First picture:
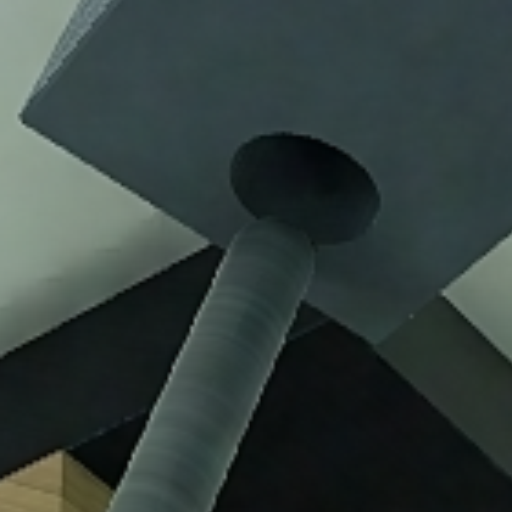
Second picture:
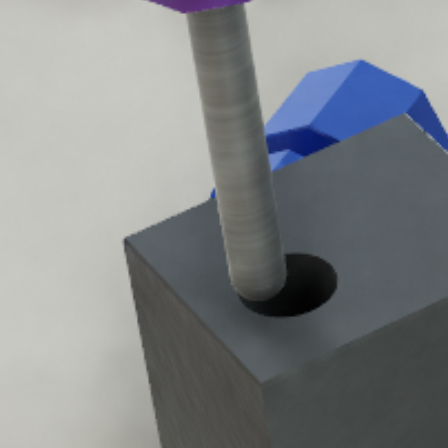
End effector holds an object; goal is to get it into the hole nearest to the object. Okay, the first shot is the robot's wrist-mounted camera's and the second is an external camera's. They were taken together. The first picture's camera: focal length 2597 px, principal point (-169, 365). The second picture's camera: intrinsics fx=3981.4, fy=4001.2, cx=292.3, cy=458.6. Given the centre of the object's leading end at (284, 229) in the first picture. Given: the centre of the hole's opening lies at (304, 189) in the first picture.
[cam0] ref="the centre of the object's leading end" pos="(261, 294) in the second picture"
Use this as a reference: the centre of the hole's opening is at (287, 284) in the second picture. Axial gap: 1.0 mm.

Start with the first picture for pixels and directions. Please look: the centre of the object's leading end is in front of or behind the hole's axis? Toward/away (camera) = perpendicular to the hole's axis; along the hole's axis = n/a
Behind
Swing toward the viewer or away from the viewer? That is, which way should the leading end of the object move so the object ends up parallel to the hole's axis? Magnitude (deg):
0 deg
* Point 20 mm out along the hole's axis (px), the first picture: (208, 408)
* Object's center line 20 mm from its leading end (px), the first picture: (187, 447)
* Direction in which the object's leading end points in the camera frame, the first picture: [0.41, -0.74, 0.53]
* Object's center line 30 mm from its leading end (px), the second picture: (224, 63)
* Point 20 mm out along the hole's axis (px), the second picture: (264, 134)
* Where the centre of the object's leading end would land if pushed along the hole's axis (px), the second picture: (262, 301)
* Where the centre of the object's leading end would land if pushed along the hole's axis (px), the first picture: (288, 219)
